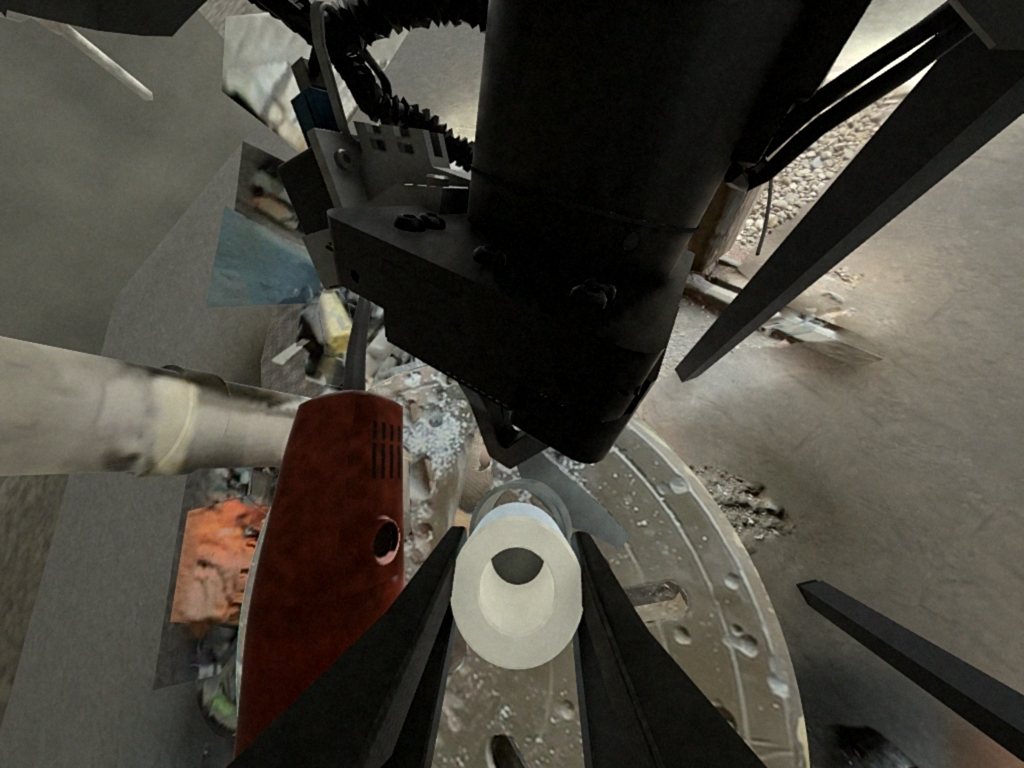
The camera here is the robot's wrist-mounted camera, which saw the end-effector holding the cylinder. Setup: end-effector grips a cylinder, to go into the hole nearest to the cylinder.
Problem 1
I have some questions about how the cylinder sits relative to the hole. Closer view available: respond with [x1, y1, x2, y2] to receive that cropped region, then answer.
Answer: [430, 420, 660, 650]
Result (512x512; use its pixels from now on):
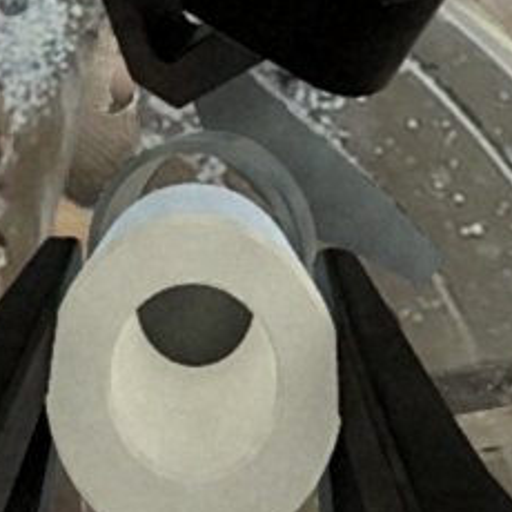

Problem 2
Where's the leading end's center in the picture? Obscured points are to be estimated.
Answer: (194, 296)

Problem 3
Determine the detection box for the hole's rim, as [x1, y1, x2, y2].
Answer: [97, 152, 289, 369]

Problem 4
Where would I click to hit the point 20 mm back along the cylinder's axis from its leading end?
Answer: (194, 340)

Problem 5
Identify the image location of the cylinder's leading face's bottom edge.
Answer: (195, 420)

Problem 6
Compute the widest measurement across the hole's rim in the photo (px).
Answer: 220 px

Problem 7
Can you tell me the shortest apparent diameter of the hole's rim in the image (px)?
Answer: 190 px

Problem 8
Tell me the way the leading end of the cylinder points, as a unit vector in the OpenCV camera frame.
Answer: [0.02, 0.26, 0.96]

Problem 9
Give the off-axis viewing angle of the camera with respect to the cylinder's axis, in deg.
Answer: 15°

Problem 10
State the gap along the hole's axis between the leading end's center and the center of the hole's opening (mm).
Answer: 8 mm

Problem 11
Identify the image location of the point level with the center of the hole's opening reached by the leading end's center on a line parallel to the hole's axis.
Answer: (207, 282)

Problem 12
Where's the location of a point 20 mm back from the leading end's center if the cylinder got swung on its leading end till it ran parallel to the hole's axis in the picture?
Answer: (155, 342)

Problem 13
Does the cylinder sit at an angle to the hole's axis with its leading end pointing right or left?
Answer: left

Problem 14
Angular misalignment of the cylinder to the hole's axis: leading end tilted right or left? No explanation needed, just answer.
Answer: left

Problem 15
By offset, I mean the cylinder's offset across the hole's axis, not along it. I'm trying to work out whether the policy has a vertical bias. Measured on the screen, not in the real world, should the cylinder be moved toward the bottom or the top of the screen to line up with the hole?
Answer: Top

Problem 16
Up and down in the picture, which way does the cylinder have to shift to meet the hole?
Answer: Up

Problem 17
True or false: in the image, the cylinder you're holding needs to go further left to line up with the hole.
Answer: True

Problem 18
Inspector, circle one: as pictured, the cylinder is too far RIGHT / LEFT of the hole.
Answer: Right

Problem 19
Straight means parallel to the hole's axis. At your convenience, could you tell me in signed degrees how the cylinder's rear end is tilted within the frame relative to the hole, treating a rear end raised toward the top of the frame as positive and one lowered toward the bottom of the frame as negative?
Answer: +2°

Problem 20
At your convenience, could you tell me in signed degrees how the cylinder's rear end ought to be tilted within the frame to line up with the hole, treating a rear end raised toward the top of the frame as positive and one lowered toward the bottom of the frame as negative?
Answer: -2°
